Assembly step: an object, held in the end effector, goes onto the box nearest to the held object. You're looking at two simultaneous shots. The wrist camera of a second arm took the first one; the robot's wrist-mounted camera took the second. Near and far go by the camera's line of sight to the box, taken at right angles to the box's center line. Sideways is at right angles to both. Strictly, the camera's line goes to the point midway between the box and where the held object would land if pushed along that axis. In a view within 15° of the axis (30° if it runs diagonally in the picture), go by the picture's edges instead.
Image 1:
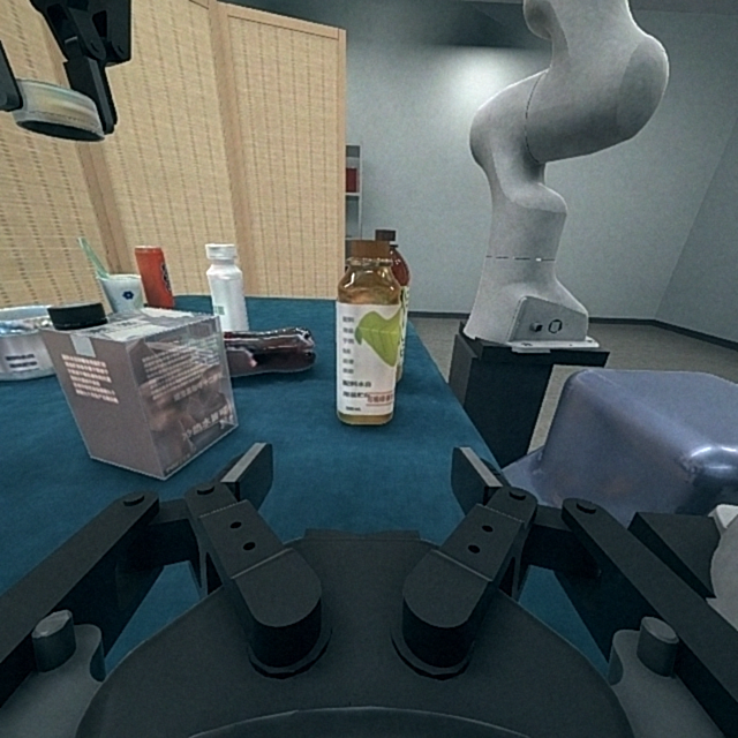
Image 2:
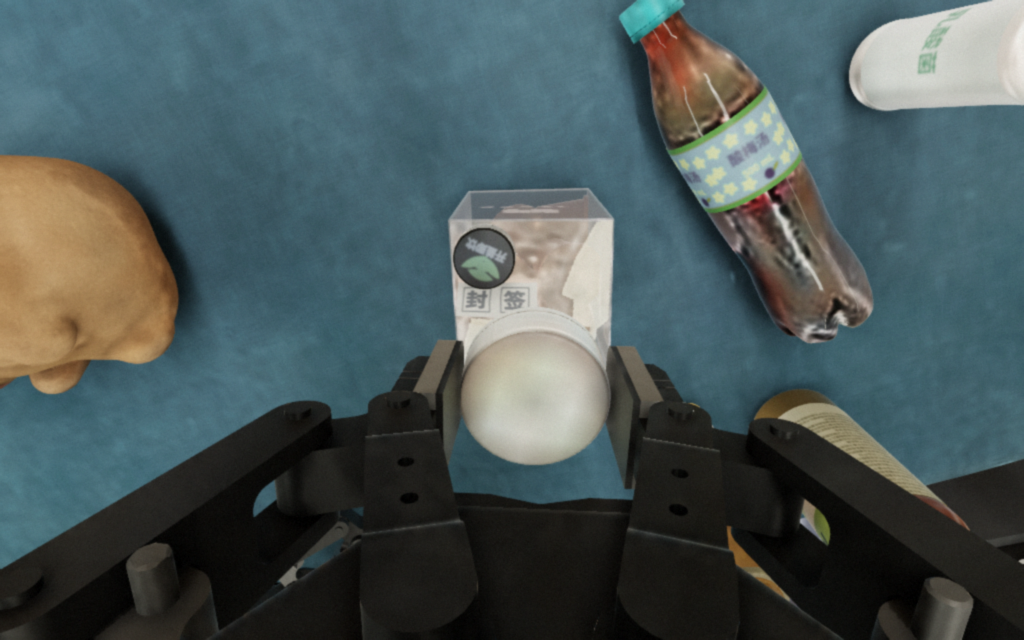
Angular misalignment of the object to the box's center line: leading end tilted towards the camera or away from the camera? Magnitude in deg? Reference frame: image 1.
0.8° towards

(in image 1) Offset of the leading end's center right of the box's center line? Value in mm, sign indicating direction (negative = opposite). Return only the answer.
-11.1

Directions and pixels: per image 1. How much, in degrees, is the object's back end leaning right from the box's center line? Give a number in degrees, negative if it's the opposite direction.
-0.9

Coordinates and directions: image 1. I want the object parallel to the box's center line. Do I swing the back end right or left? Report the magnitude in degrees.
0.9° right

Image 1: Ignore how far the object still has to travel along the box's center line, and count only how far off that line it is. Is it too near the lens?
No

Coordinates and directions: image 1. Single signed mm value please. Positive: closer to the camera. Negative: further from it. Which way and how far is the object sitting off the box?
-12.6
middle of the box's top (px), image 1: [137, 320]
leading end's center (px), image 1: [63, 132]
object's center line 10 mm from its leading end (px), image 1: [57, 112]
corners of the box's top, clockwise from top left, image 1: [35, 327], [146, 306], [220, 315], [125, 342]
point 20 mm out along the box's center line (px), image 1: [130, 294]
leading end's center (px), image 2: [533, 372]
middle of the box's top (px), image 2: [532, 299]
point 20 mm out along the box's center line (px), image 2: [533, 312]
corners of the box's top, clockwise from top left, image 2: [447, 219], [615, 214], [610, 370], [458, 374]
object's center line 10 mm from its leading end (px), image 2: [534, 387]
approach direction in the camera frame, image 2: [0.01, -0.35, 0.94]
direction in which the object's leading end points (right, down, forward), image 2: [0.02, -0.33, 0.94]
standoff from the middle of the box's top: 119.6 mm
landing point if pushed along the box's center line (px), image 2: [527, 267]
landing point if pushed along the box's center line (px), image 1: [119, 319]
